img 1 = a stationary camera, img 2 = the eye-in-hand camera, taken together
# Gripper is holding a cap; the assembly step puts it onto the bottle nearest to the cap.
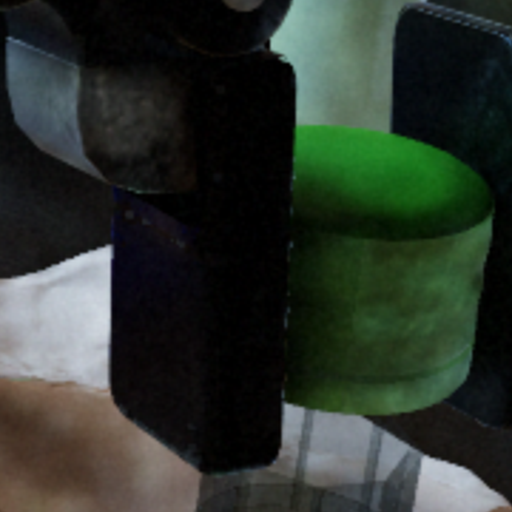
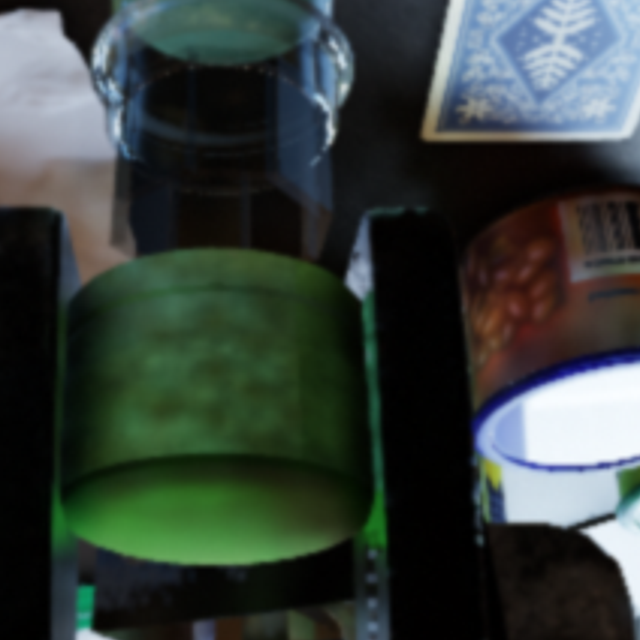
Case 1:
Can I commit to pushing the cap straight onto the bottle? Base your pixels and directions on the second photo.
Yes. It's lined up and straight, so slide it straight on.
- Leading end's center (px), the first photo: (332, 348)
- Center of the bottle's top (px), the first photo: (315, 439)
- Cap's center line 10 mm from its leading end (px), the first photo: (346, 252)
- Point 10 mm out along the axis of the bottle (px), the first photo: (330, 346)
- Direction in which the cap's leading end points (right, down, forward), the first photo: [-0.10, 0.93, 0.36]
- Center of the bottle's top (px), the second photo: (218, 230)
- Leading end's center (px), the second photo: (215, 325)
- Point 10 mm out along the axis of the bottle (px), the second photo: (217, 328)
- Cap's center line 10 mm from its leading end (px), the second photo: (215, 431)
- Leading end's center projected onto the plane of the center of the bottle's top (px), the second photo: (216, 230)
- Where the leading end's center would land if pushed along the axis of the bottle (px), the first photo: (317, 439)
